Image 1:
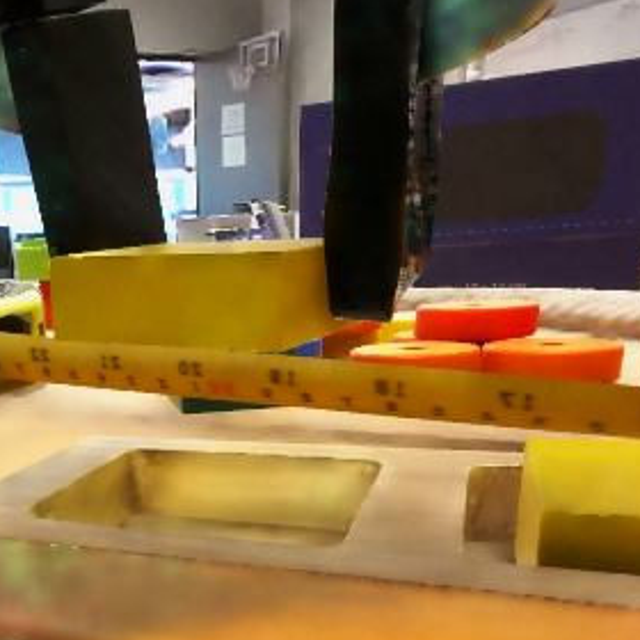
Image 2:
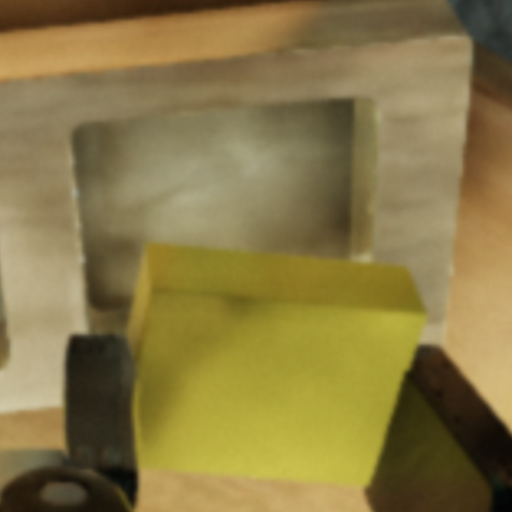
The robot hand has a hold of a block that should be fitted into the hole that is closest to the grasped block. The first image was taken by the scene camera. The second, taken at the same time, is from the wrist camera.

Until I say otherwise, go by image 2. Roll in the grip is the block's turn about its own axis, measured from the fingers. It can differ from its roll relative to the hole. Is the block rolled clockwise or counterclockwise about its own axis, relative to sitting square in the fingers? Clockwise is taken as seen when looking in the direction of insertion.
clockwise

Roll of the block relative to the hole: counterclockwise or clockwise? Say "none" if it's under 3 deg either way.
clockwise

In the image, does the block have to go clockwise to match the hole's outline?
No.

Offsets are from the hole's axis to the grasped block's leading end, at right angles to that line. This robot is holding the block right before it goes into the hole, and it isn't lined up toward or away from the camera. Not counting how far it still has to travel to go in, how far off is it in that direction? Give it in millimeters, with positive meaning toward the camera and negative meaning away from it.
-2 mm

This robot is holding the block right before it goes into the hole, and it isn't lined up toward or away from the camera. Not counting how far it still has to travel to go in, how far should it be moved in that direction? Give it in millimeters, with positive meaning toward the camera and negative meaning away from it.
+2 mm

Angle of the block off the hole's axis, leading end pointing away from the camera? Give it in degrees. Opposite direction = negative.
2

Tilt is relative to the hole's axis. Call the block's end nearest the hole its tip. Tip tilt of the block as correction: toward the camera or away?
As correction, the tip should be tilted 2° toward the camera.

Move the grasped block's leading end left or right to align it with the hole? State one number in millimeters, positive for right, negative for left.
0
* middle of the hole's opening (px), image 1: [212, 488]
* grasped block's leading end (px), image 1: [210, 331]
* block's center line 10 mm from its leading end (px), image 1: [210, 251]
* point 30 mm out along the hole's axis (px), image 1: [208, 256]
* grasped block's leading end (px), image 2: [254, 341]
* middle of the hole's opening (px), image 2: [225, 235]
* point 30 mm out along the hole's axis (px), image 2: [262, 375]
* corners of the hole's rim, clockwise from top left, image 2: [67, 123], [377, 92], [366, 334], [90, 361]
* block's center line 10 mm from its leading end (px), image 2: [265, 391]
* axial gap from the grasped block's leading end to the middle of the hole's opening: 21 mm
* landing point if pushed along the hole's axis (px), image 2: [229, 249]
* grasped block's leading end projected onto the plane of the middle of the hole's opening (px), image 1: [213, 483]
